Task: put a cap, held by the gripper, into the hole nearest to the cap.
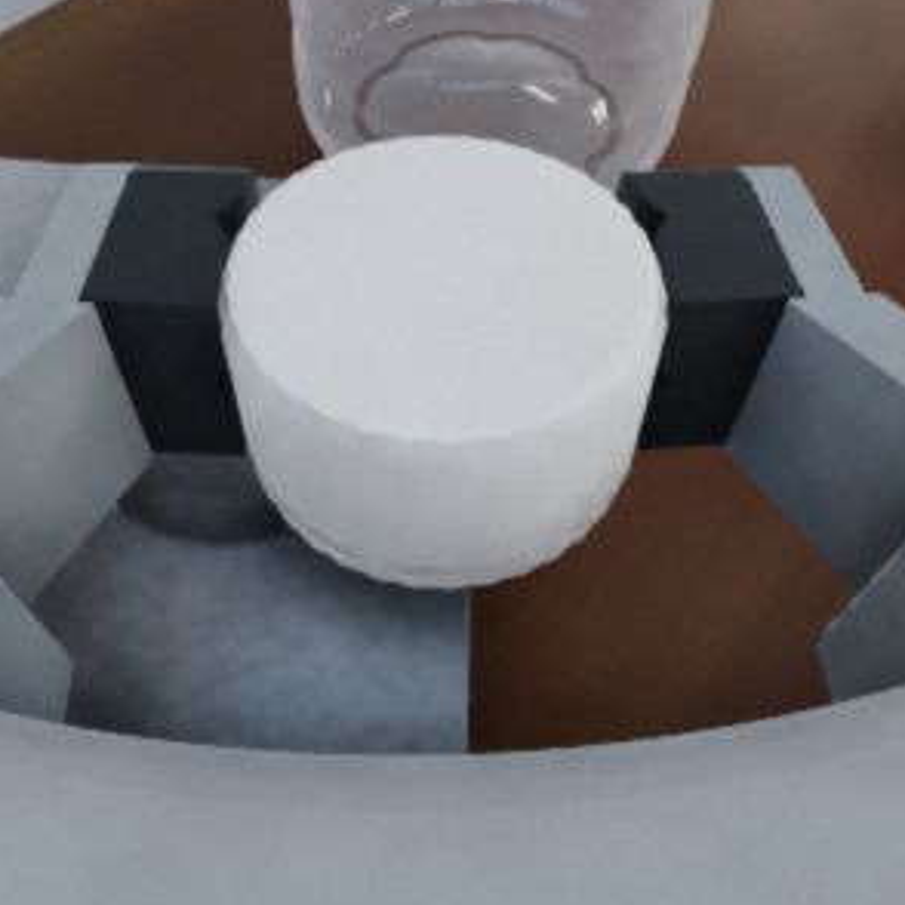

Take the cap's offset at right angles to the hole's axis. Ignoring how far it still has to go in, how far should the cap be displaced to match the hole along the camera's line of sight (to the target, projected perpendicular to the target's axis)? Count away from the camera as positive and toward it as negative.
+12.5 mm
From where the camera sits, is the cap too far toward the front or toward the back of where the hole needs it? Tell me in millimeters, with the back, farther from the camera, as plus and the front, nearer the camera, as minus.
-12.5 mm
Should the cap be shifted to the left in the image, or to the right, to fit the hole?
It should be shifted to the left.
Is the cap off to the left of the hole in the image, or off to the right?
It's off to the right.
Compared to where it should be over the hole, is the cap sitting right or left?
right
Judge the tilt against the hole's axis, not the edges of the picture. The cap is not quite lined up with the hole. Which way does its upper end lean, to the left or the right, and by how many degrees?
To the right, 2°
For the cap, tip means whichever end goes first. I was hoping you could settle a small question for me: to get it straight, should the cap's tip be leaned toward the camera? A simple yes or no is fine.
No
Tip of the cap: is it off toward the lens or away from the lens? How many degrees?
Toward the lens, 10°
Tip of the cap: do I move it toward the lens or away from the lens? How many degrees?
Away from the lens, 10°
